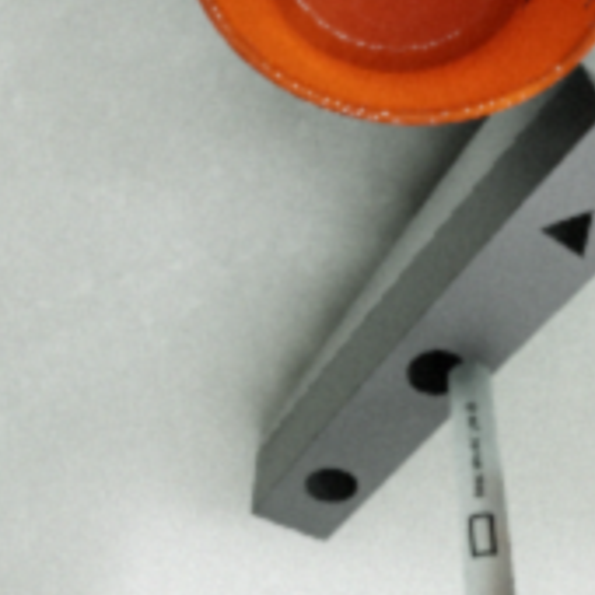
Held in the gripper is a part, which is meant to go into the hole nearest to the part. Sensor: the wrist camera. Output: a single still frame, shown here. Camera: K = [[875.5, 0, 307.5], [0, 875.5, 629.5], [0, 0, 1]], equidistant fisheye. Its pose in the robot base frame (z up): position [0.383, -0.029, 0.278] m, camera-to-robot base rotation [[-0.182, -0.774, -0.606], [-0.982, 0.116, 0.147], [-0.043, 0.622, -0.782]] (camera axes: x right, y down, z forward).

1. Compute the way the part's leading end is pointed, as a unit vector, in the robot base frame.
[0.37, -0.07, -0.93]

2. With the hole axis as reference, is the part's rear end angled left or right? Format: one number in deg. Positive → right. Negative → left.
0

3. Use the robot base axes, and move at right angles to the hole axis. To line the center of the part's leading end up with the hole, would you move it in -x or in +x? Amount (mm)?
-x, 3 mm

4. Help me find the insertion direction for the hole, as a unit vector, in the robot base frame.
[0.33, -0.06, -0.94]

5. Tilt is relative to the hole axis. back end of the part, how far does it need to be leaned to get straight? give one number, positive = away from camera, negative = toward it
-2°

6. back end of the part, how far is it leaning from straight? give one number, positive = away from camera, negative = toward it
+2°

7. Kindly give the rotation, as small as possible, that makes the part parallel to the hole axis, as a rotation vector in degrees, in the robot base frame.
[0, 2, 0]

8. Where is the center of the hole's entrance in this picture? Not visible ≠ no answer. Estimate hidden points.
(436, 373)

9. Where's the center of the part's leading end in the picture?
(468, 374)

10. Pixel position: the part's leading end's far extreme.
(470, 389)

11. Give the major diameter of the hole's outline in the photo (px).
61 px

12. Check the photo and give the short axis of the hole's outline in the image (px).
45 px

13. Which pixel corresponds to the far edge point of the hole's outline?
(439, 394)

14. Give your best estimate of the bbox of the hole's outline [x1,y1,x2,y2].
[406, 350, 467, 395]

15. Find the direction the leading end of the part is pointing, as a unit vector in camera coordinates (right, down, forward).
[0.04, -0.87, 0.49]

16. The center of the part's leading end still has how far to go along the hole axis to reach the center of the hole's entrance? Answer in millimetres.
5 mm

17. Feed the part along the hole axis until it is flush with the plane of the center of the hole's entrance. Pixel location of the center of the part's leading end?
(467, 362)

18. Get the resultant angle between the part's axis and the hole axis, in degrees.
2 degrees
